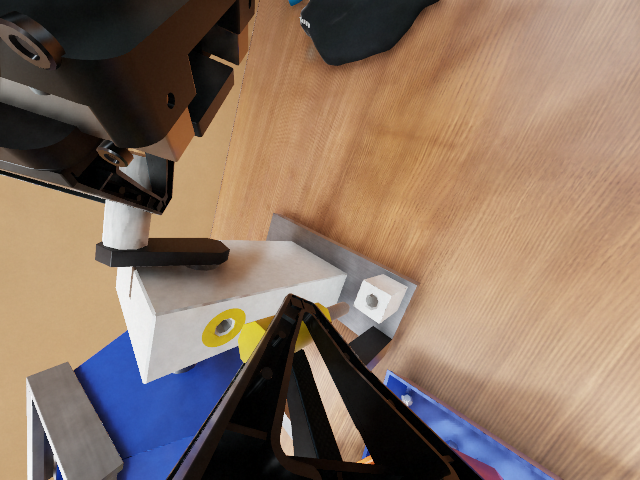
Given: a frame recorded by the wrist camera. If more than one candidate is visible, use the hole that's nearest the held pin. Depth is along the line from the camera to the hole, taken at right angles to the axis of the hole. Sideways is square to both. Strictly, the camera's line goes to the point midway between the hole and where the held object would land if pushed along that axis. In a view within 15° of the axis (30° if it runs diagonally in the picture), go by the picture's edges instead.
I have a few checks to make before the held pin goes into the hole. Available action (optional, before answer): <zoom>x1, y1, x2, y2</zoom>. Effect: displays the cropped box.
<zoom>290, 250, 390, 350</zoom>
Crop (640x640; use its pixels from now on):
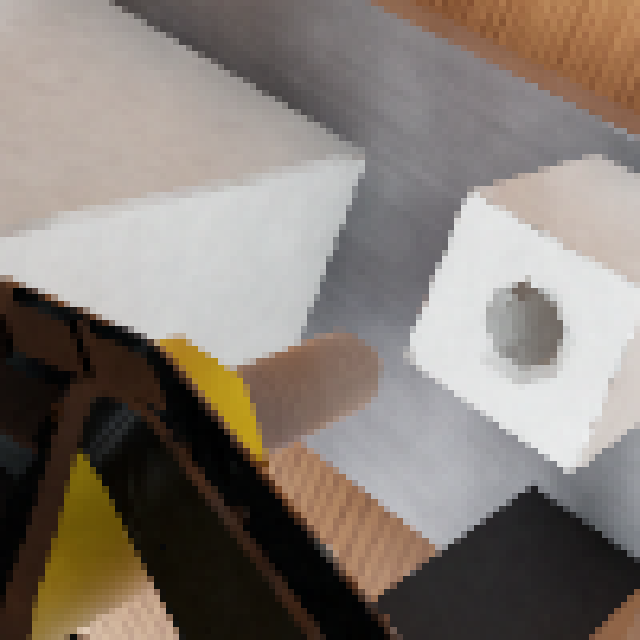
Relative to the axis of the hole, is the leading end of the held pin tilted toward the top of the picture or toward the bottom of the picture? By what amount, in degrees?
0°
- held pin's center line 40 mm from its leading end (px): (150, 453)
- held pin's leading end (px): (363, 363)
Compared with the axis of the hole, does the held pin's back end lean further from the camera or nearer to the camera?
nearer
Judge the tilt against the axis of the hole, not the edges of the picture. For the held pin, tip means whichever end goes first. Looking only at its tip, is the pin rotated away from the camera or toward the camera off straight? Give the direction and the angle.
Away from the camera, 8°
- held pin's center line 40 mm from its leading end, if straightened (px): (103, 479)
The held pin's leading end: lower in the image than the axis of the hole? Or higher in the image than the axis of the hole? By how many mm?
higher, 3 mm
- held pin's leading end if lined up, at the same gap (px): (399, 386)
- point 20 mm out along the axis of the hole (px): (437, 367)
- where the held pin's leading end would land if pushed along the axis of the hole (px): (486, 308)
